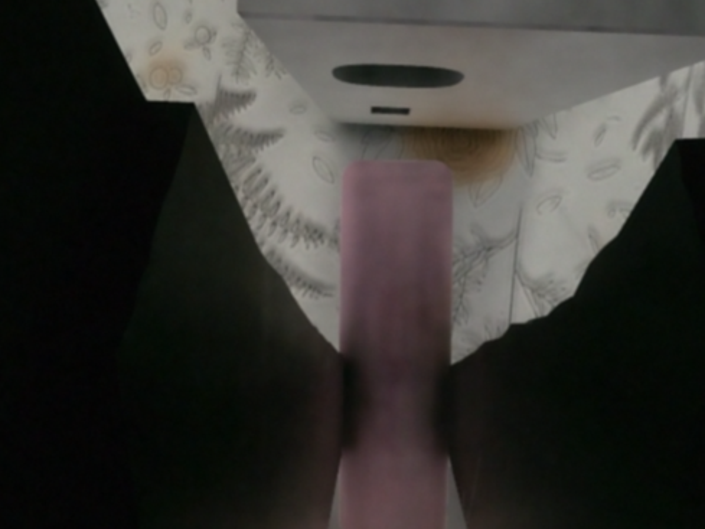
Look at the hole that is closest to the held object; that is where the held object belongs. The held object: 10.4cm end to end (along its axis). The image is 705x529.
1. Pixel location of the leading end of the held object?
x=397, y=160
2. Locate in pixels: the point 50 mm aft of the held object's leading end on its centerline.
x=393, y=392
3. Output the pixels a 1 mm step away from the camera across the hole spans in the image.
1.2
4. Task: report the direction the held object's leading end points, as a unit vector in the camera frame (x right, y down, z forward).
[0.01, -1.00, -0.09]
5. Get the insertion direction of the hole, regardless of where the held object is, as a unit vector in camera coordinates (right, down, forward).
[0.05, -1.00, -0.02]
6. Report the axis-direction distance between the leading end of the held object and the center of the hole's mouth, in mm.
17.2 mm
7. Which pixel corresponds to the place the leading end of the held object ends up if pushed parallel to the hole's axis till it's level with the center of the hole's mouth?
x=401, y=75
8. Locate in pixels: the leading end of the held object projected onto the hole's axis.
x=393, y=160
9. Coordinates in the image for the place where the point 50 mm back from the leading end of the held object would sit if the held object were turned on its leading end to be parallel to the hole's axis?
x=385, y=401
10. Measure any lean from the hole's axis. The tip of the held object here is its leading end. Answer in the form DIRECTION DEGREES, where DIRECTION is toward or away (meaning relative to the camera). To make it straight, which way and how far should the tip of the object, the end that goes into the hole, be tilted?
away 4
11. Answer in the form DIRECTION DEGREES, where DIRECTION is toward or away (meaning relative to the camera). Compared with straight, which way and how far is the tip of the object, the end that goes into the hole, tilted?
toward 4
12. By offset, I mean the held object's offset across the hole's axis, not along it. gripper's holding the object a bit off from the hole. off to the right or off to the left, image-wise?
to the right
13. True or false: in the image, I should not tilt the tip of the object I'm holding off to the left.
True
